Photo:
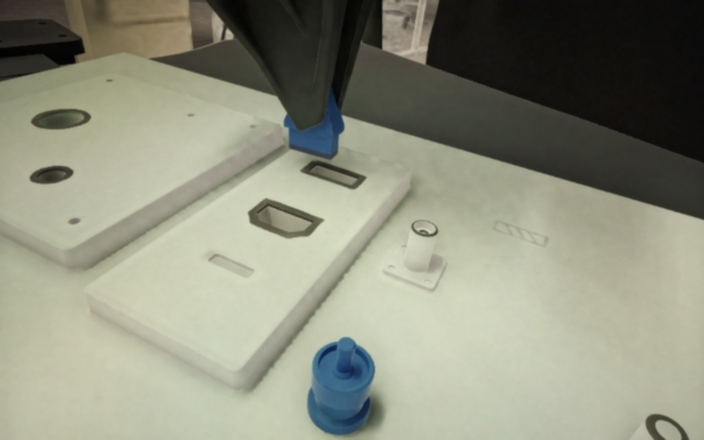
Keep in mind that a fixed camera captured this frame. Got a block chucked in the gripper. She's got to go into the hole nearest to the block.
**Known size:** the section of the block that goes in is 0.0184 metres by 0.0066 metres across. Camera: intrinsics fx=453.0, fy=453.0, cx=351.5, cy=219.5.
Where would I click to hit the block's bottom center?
(313, 151)

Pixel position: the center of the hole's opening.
(333, 174)

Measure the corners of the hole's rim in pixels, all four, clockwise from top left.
(307, 170), (317, 163), (359, 177), (351, 185)

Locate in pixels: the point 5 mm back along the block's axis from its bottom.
(313, 139)

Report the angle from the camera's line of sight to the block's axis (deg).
64°

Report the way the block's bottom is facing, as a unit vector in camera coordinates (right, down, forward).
[-0.08, 0.82, 0.57]

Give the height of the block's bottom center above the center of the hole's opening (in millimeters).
6.5 mm

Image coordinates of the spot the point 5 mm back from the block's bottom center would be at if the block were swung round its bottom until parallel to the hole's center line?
(313, 139)

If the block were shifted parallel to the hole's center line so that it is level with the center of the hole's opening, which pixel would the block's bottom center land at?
(312, 165)

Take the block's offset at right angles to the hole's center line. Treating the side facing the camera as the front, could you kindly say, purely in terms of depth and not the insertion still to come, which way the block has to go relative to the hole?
Toward the front

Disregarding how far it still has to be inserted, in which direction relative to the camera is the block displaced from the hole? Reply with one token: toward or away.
away

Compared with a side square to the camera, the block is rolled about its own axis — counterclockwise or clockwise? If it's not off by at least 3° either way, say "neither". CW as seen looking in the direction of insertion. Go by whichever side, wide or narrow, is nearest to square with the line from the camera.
clockwise

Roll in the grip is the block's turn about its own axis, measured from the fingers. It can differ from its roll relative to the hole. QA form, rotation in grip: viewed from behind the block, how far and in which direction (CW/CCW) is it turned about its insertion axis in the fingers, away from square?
7° CCW

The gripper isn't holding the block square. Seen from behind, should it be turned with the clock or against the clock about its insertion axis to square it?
It should be turned with the clock.
